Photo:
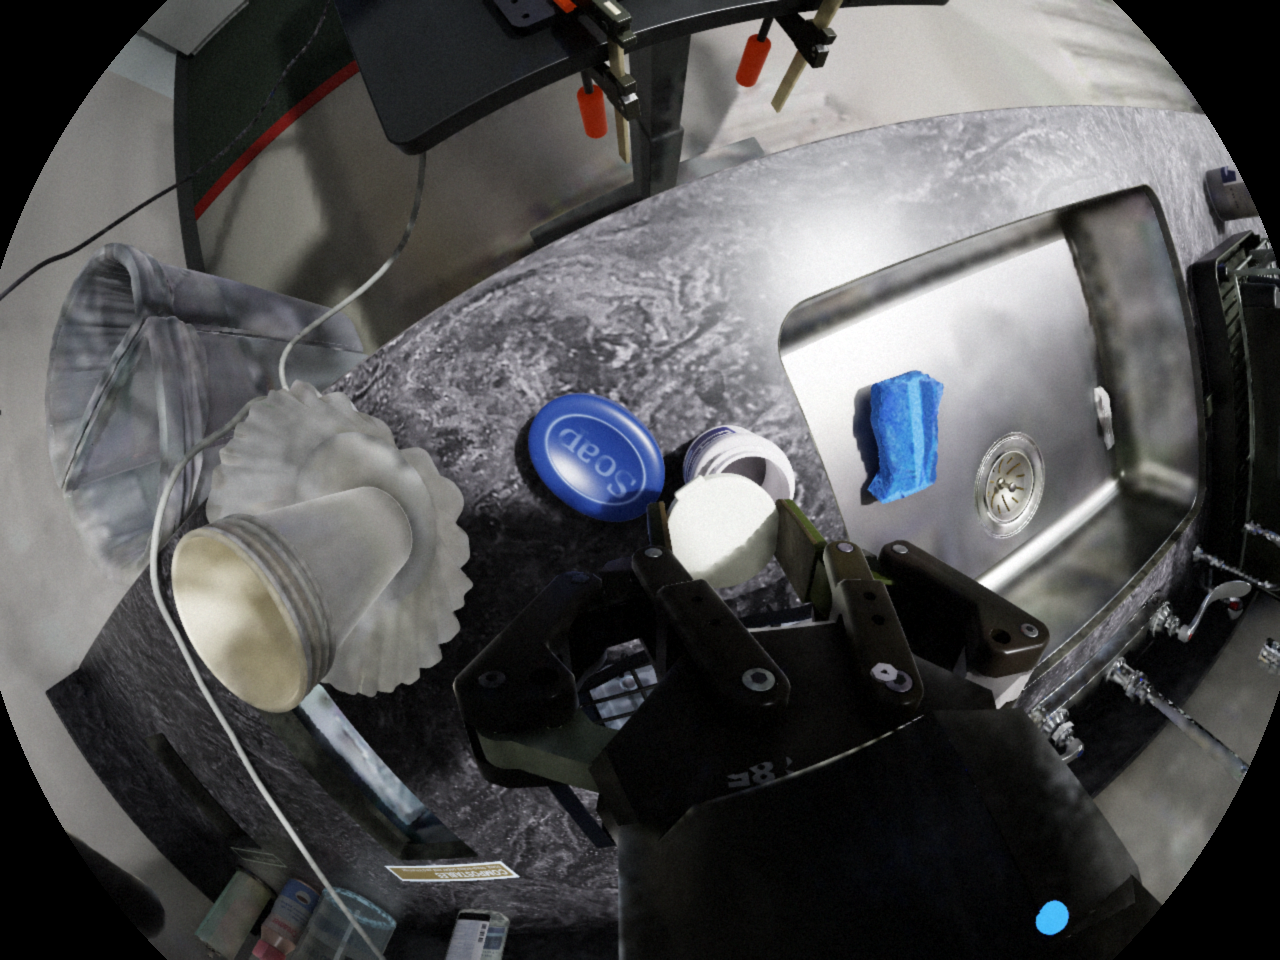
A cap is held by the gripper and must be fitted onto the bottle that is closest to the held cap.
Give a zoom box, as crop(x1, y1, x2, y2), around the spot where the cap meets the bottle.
crop(610, 390, 870, 650)
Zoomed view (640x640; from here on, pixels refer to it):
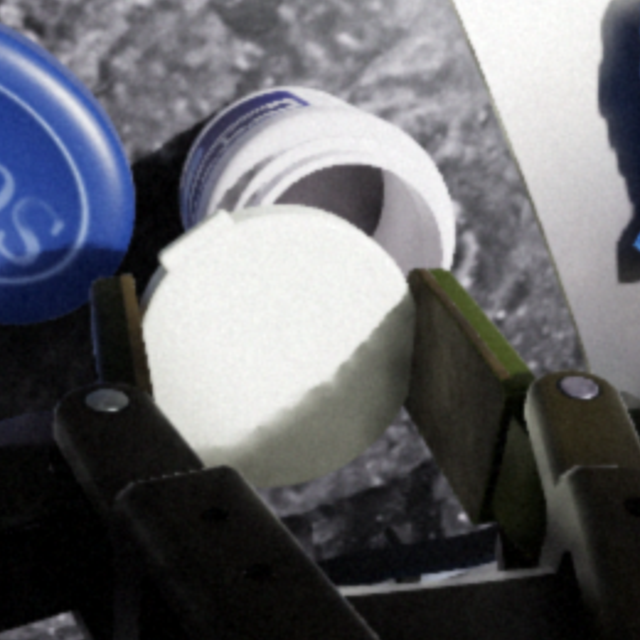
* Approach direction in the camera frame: [0.00, -0.21, 0.98]
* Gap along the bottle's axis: 20.0 mm
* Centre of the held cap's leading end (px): (272, 340)
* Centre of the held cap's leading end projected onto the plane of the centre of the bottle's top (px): (253, 304)
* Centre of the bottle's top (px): (348, 261)
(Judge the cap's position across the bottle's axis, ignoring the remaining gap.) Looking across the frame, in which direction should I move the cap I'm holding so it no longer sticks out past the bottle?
To the right.
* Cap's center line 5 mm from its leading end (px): (278, 352)
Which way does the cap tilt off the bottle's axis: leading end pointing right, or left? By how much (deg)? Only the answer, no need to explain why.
Left, 2°
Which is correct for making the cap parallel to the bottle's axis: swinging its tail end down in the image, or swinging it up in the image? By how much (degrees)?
Up, 2°
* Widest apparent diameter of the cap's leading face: 281 px
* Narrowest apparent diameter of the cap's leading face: 256 px
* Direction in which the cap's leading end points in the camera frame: [-0.03, -0.25, 0.97]
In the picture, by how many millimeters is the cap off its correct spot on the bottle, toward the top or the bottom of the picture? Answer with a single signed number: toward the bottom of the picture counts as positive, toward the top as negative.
+7.4 mm
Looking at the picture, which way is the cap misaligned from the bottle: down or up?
Down
